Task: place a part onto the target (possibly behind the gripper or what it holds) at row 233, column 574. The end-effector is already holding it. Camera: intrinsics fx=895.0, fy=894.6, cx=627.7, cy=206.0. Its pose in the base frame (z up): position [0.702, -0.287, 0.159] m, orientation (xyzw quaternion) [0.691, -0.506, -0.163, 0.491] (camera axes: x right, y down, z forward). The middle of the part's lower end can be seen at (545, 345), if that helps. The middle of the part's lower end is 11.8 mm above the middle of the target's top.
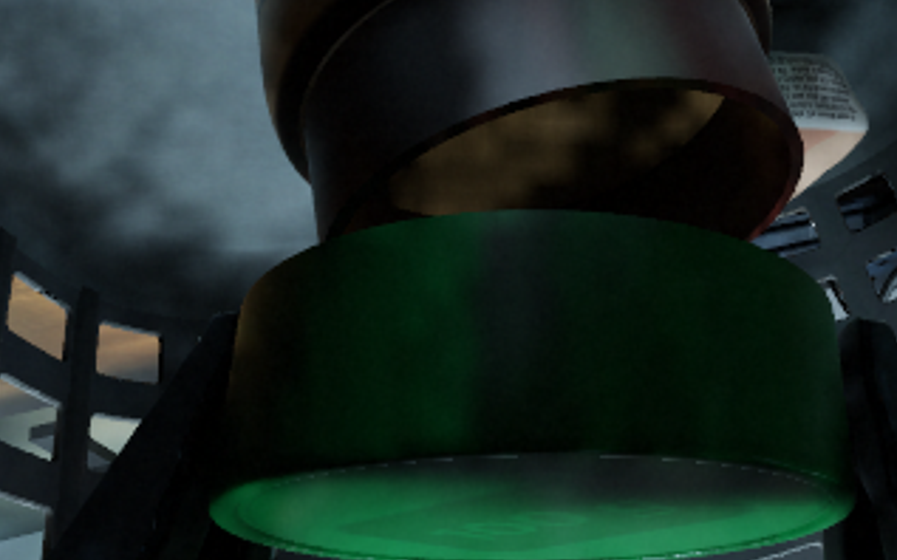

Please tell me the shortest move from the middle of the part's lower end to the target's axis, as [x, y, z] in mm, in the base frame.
[6.0, -4.5, 0.0]
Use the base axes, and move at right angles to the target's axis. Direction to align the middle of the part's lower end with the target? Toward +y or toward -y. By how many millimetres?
4.5 mm -y
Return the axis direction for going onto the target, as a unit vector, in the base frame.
[0.00, 0.00, -1.00]
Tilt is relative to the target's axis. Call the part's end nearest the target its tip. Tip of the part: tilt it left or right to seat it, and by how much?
Left by 14°
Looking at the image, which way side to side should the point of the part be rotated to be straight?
Left
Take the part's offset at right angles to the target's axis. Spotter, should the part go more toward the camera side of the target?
Yes
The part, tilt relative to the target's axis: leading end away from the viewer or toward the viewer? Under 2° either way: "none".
none
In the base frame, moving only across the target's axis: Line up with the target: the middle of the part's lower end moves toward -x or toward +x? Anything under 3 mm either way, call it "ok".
+x
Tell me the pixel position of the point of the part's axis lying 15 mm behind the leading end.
(543, 474)
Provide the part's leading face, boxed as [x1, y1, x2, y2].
[241, 209, 832, 423]
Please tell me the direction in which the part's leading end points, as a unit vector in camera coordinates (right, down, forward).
[-0.03, -0.87, 0.48]
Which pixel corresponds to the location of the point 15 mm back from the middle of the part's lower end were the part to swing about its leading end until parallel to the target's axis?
(576, 469)
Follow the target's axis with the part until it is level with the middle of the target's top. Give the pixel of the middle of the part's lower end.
(524, 258)
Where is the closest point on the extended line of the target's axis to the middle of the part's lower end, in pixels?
(599, 320)
